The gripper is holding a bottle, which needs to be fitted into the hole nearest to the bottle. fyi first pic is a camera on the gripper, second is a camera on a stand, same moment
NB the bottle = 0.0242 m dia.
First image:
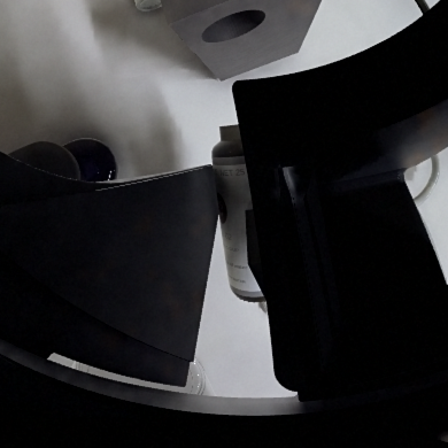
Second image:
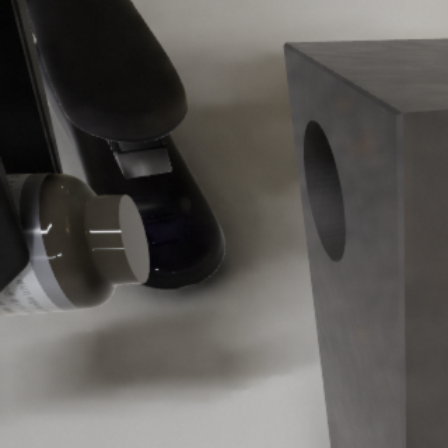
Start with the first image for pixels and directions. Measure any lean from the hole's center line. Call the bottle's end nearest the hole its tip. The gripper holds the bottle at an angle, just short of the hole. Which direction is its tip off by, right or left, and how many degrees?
Right, 14 degrees

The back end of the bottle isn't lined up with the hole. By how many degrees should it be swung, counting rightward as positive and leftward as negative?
+14°

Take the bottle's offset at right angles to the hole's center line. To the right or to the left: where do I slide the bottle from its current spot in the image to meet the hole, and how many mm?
To the right, 10.3 mm

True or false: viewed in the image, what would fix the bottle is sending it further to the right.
True

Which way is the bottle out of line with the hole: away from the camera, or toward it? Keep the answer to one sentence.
It is out of line away from the camera.

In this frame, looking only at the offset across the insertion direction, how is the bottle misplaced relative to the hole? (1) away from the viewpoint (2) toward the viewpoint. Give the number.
1

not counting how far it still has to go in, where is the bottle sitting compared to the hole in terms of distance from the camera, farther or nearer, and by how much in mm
farther, 8.2 mm
